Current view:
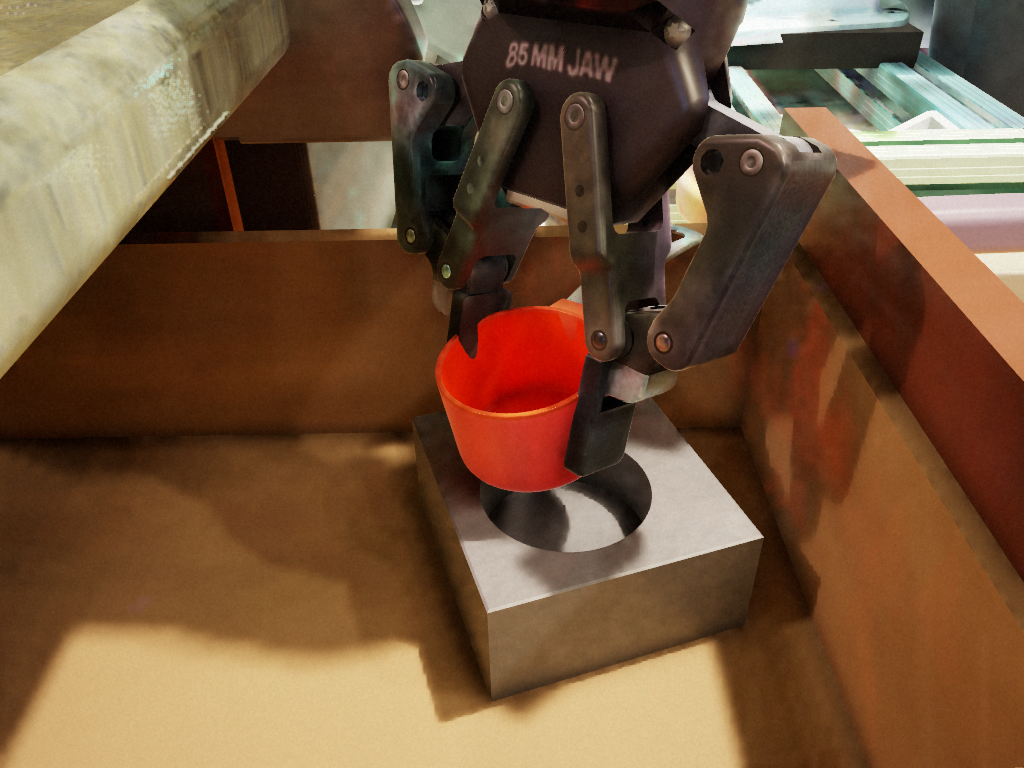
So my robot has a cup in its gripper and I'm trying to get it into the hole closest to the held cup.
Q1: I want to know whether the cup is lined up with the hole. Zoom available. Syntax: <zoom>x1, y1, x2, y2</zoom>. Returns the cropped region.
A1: <zoom>340, 230, 750, 640</zoom>
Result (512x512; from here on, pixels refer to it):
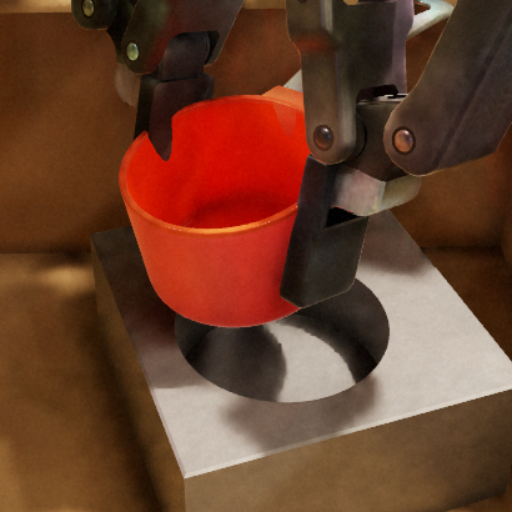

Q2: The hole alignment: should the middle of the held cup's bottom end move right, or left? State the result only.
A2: Right

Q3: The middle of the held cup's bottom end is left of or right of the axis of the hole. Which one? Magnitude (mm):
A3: Left, 9.5 mm

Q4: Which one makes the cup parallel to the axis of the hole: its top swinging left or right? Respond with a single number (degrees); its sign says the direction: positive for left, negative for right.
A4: -8

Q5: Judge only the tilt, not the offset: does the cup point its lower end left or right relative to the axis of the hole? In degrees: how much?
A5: Right, 8 degrees

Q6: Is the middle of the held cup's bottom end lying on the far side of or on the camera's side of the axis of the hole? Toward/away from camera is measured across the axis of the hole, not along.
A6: Far side

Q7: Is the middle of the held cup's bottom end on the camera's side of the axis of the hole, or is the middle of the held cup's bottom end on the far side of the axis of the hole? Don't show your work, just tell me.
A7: Far side

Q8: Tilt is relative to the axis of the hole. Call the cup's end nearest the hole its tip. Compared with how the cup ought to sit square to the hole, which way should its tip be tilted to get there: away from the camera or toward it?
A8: Toward it

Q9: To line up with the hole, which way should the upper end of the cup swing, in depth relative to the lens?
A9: Away from the lens

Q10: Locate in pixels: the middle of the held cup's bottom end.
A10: (245, 262)

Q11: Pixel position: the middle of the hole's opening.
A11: (281, 323)

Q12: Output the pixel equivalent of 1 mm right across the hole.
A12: 3.9

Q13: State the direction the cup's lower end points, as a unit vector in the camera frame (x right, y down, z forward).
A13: [0.16, 0.75, 0.64]

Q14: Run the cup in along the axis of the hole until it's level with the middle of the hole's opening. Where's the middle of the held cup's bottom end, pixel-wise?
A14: (245, 289)

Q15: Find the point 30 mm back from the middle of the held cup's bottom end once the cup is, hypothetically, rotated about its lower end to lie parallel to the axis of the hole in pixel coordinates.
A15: (246, 167)

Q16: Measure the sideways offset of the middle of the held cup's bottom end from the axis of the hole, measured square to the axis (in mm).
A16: 16.1 mm
